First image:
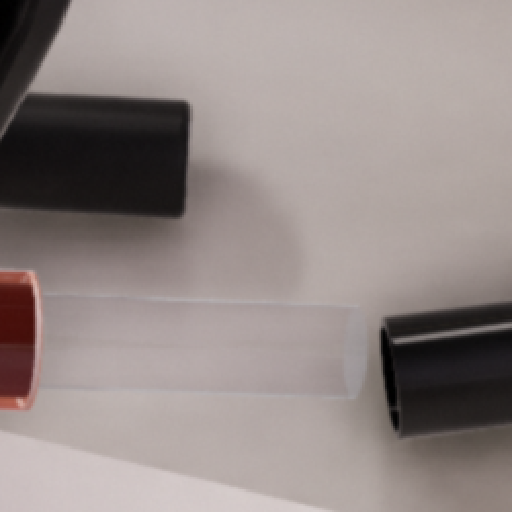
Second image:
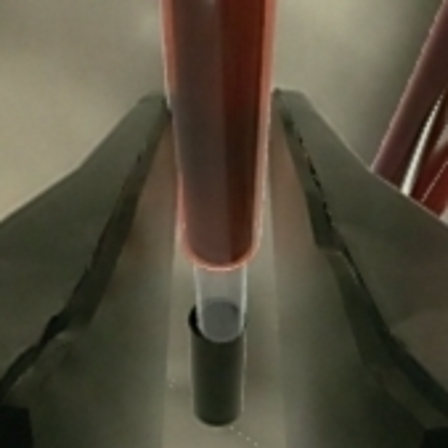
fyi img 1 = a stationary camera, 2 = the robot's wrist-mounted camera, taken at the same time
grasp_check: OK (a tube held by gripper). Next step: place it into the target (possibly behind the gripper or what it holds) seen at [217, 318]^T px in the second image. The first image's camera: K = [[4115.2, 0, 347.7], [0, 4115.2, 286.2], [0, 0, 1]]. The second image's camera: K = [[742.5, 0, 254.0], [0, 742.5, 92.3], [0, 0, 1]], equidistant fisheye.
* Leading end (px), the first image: (355, 352)
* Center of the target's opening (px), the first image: (390, 378)
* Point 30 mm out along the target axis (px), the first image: (118, 415)
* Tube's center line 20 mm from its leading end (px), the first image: (175, 345)
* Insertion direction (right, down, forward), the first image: [0.99, -0.13, 0.10]
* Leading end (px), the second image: (221, 321)
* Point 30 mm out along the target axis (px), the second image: (217, 226)
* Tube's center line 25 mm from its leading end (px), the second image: (220, 266)
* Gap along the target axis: 3.6 mm
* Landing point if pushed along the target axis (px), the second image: (221, 331)
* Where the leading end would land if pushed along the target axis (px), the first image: (387, 347)
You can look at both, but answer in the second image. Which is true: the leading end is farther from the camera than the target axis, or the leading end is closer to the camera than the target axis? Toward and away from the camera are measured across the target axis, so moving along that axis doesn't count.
Closer
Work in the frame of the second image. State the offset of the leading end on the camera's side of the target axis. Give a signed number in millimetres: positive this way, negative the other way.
3.7
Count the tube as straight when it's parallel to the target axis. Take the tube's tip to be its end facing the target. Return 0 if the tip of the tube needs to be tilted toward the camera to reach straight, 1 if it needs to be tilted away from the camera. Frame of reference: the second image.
0
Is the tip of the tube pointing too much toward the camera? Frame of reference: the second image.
No
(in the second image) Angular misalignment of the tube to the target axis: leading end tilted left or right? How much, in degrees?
1 degree right
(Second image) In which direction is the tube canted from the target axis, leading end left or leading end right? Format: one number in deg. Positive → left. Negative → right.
-1
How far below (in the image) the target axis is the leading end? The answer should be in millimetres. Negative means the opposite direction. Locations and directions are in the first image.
-3.4
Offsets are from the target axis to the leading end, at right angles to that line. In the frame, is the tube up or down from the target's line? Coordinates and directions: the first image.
It's up from the line in the frame.
